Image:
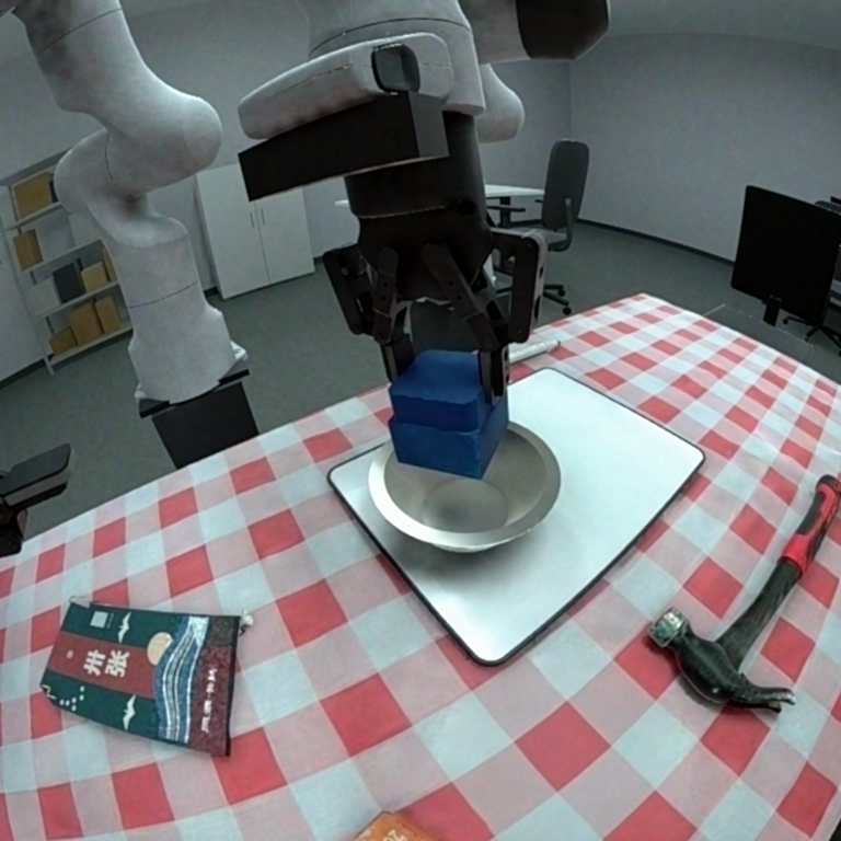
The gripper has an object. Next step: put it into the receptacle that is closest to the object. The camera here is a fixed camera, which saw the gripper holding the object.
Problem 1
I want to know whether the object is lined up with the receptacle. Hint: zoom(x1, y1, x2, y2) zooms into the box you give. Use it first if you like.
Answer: zoom(340, 360, 630, 650)
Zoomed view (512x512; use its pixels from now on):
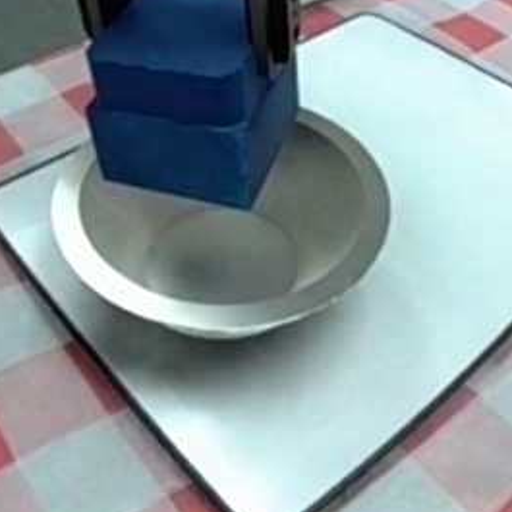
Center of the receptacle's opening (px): (221, 191)
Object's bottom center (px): (204, 145)
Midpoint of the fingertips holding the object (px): (191, 50)
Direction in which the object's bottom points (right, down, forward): [0.17, 0.80, 0.58]
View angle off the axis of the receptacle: 47.0 deg
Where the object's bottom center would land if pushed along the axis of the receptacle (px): (204, 162)
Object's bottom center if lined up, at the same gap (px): (221, 174)
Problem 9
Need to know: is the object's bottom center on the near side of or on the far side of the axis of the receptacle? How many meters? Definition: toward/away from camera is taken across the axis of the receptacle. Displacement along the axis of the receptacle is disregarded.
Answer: 0.0180 m to the far side
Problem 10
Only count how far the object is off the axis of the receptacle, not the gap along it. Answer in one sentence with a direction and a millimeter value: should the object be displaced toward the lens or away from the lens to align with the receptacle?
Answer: It should be displaced 18.0 mm toward the lens.
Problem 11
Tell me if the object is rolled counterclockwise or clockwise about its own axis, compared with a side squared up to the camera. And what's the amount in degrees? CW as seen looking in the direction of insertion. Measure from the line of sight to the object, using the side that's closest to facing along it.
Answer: 27.9 deg clockwise
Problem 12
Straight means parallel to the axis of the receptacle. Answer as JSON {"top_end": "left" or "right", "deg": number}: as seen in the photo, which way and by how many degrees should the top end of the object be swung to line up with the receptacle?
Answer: {"top_end": "right", "deg": 5.7}
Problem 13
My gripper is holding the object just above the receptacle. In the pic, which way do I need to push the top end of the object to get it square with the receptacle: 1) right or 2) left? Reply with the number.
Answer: 1
